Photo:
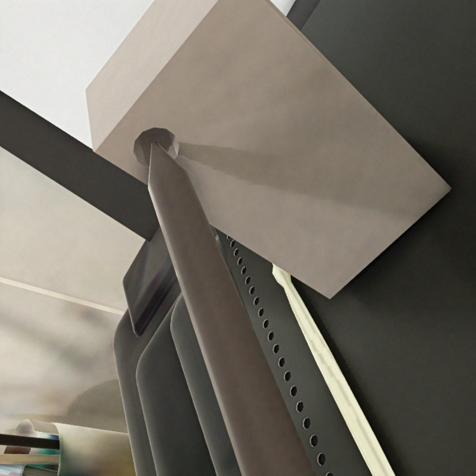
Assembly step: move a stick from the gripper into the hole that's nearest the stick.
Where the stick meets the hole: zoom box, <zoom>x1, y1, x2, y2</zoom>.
<zoom>70, 50, 240, 220</zoom>
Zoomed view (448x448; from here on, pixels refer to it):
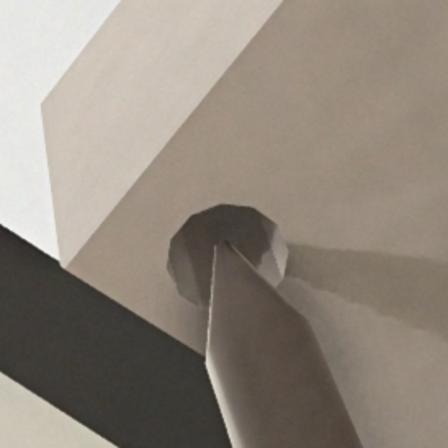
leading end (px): (221, 243)
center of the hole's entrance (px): (227, 259)
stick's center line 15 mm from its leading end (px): (263, 355)
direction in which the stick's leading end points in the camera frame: [-0.31, -0.66, 0.68]
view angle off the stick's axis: 34 degrees
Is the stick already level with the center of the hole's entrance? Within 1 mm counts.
yes
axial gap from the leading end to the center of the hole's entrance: 0.5 mm
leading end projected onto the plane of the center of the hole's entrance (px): (220, 240)
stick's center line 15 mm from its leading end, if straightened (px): (251, 337)
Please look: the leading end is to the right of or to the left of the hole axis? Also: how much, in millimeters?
0.1 mm left
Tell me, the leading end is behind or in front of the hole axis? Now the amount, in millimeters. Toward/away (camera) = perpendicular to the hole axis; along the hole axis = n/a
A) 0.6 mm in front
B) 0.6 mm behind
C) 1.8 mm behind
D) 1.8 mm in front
D
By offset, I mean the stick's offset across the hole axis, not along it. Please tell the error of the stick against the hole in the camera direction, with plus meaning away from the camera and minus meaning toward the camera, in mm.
-1.8 mm
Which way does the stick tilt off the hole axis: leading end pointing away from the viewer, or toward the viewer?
toward
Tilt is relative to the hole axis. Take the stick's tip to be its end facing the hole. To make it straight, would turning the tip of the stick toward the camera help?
No
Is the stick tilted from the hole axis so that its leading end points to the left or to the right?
left
